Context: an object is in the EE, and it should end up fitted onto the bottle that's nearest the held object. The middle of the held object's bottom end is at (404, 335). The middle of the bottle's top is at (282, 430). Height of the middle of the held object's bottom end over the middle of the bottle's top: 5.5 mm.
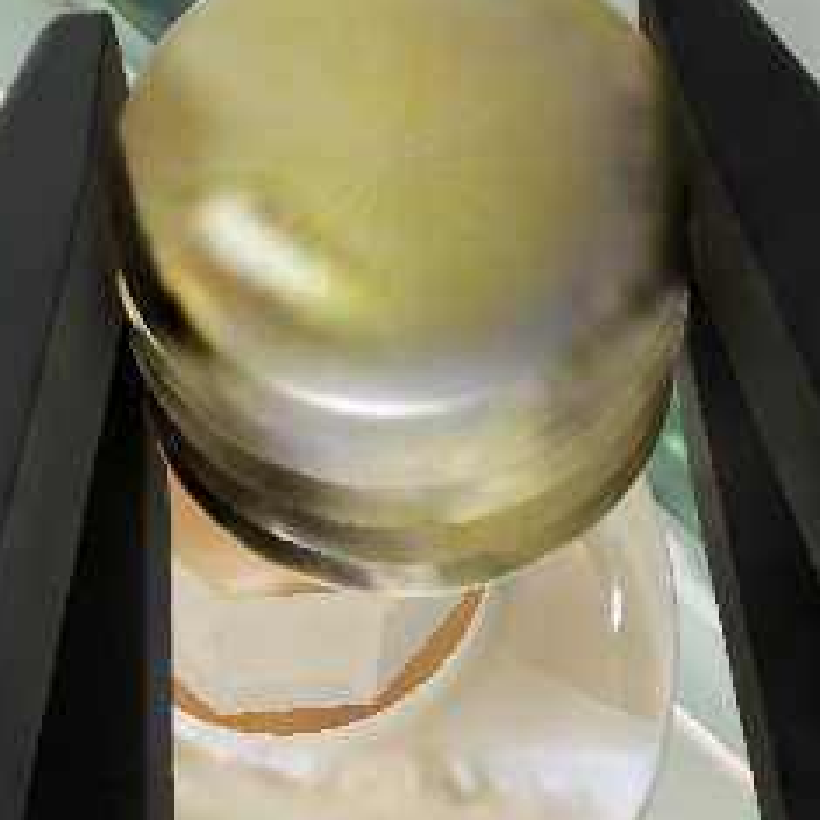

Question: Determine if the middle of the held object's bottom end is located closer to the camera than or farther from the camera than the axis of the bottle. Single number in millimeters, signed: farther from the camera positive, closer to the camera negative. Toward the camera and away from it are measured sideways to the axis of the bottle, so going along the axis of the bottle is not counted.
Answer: 3
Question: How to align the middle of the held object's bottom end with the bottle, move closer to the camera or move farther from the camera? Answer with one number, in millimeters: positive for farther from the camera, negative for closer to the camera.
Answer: -3
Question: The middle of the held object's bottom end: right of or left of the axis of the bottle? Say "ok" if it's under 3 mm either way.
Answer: right
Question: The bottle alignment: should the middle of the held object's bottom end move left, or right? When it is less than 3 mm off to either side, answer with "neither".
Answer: left
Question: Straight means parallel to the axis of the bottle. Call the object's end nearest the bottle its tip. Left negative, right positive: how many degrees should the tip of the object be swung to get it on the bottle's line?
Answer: -5°
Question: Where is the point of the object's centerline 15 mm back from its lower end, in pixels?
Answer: (393, 189)
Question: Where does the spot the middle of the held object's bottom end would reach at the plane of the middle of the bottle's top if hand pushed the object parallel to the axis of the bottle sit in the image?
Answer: (399, 380)
